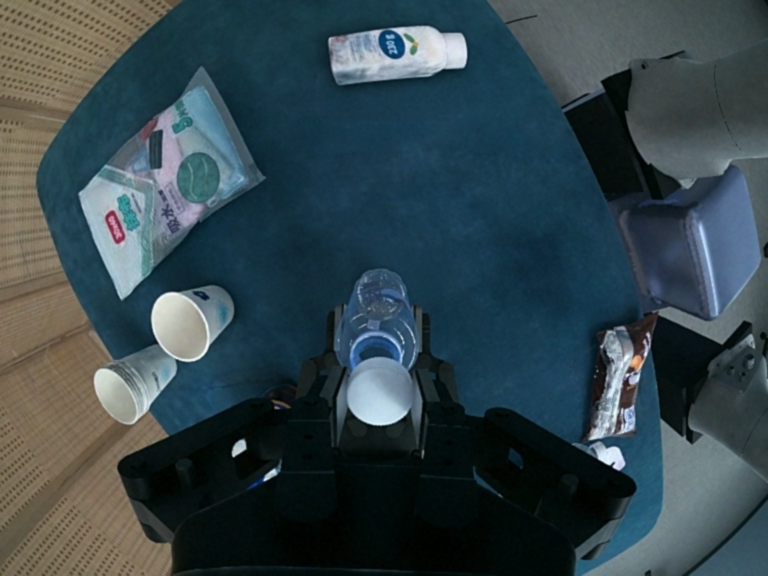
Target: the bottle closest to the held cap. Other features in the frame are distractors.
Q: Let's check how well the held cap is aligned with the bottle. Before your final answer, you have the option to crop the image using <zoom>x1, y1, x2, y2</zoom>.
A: <zoom>290, 280, 440, 430</zoom>
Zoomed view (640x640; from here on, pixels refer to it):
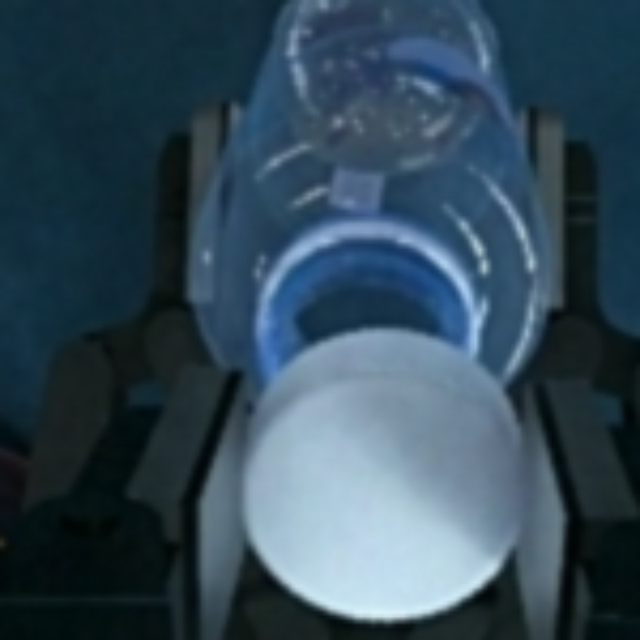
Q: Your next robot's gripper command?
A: Tilt the held cap's tail end 4° further from the camera, pivoting on its leading end. Shift the held cap 2.9 mm to the left and 3.1 mm further from the camera. Then slide it straight on.
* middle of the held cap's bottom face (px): [384, 456]
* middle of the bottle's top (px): [365, 368]
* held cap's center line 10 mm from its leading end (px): [382, 494]
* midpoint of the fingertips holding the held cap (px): [383, 480]
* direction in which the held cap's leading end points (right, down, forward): [0.01, -0.14, 0.99]
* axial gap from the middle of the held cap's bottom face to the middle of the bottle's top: 29.2 mm
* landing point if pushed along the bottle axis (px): [388, 349]
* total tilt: 5°
